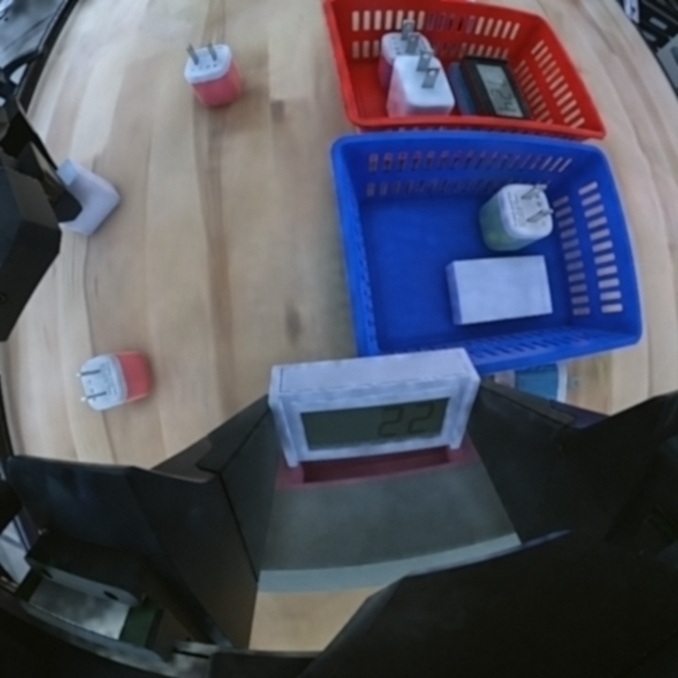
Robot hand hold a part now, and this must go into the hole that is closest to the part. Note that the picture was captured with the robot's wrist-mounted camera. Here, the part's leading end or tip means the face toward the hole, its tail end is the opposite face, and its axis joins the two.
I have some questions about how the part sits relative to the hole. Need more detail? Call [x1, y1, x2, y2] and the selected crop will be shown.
[240, 320, 540, 620]
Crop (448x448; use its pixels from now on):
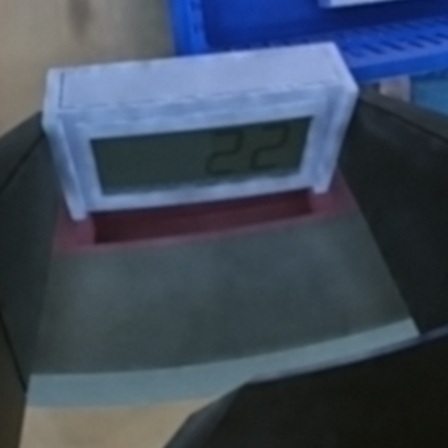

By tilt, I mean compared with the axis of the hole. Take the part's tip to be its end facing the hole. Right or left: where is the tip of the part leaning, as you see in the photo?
left

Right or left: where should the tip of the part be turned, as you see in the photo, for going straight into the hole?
right

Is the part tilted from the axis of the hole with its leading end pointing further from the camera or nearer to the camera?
further

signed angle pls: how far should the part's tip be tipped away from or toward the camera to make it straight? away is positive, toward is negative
-5°

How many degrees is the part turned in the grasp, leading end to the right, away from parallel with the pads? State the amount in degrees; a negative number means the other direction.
1

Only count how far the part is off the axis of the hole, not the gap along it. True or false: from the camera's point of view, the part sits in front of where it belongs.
True

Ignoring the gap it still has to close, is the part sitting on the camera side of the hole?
Yes
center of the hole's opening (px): x=203, y=199
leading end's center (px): x=199, y=183
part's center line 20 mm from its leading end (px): x=200, y=127
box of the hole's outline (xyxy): [76, 151, 336, 246]
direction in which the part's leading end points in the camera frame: [0.06, 0.79, 0.60]
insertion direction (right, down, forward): [0.13, 0.84, 0.53]
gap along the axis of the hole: 9.8 mm
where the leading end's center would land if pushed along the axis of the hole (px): x=201, y=209
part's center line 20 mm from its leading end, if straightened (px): x=193, y=121
